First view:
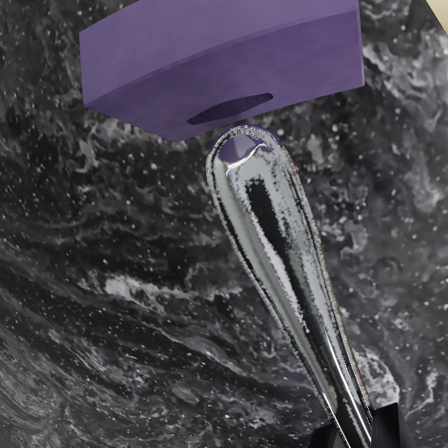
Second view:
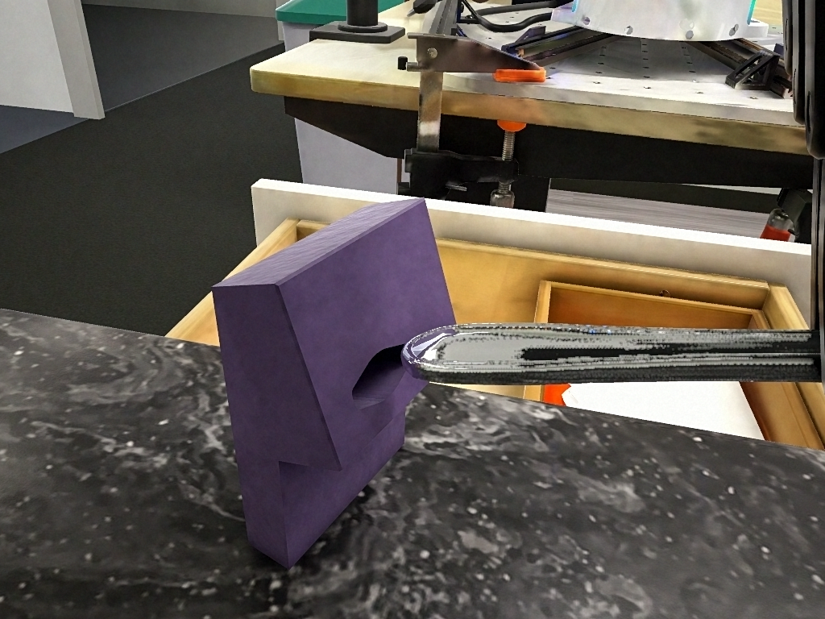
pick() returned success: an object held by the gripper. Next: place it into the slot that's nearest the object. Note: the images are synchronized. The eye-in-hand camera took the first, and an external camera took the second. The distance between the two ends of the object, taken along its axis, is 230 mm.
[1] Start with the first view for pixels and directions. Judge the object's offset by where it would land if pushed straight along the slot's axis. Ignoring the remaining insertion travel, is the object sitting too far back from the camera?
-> No.
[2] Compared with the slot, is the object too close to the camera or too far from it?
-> Too close
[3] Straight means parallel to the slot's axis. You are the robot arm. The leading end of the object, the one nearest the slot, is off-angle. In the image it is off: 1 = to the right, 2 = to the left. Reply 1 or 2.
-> 2
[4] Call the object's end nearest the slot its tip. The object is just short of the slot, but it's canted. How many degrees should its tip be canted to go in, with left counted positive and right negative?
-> -9°
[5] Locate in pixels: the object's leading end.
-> (231, 127)
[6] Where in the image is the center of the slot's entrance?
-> (229, 109)
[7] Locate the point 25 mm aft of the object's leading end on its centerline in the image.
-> (271, 227)
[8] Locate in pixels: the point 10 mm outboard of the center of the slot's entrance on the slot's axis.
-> (237, 146)
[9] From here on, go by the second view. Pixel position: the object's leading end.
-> (404, 351)
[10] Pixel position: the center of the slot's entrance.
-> (383, 375)
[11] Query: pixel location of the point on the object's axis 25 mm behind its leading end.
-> (517, 350)
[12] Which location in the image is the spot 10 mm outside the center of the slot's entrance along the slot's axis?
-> (420, 377)
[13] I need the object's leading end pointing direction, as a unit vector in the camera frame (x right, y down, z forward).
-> [-0.89, 0.04, 0.45]
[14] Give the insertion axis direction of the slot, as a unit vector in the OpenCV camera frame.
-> [-0.82, 0.01, 0.58]
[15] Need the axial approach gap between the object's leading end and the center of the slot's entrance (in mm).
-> 6.9
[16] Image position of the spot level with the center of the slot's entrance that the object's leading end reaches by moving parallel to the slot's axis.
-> (379, 350)
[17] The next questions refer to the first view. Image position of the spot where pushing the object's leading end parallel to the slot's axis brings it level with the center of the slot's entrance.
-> (225, 101)
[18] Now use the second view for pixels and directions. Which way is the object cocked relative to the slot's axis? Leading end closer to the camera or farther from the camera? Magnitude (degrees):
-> 8 degrees closer
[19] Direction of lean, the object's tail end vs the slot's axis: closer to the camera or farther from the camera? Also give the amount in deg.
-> 8 degrees farther
